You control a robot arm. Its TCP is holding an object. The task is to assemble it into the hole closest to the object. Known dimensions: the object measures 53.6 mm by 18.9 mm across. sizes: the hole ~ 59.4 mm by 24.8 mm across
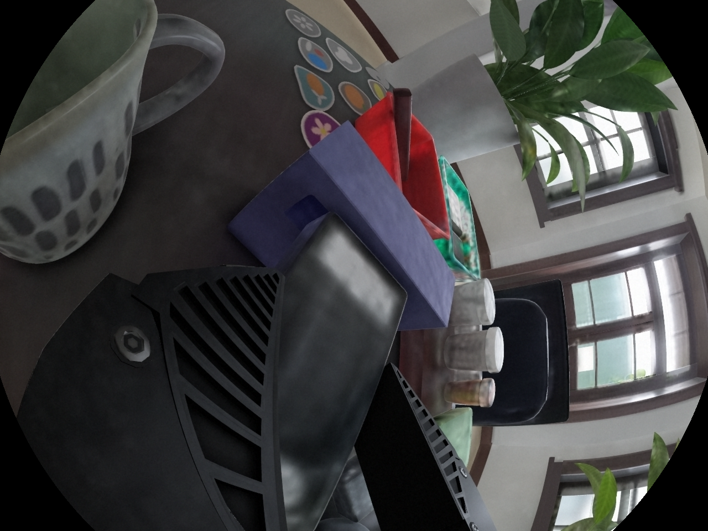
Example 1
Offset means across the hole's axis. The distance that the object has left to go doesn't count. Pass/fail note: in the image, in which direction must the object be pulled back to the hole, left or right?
Left
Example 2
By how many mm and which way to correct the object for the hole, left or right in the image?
9 mm left
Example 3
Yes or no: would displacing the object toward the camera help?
No
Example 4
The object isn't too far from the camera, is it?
No, it isn't.
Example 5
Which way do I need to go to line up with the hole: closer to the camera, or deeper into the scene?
Deeper into the scene.
